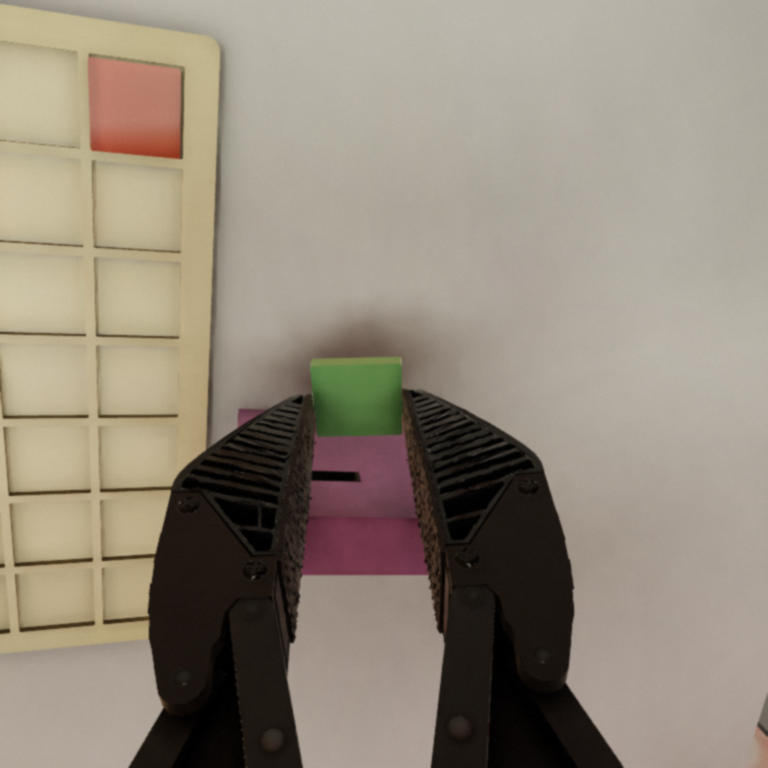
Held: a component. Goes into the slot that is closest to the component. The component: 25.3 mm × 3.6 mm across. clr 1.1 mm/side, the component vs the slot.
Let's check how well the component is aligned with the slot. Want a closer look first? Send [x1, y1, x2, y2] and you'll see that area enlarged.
[230, 270, 560, 600]
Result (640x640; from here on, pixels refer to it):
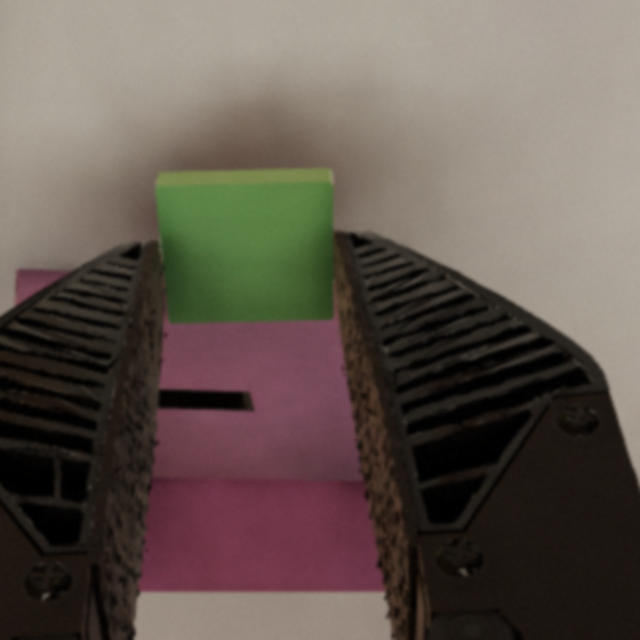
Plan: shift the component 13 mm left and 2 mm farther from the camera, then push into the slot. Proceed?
No. Swing the component's rear end 8° right and 14° farther from the camera, pivoting on its leading end. Roll it 8° counterclockwise, as seen from its rear end. Then make that move, and push it straight in.
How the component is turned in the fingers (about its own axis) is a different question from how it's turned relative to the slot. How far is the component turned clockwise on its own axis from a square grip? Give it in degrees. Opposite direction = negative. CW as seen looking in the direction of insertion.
2
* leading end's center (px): (251, 314)
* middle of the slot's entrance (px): (159, 398)
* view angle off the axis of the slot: 61°
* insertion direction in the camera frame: [-0.12, 0.93, 0.35]
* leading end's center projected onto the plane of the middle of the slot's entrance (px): (239, 413)
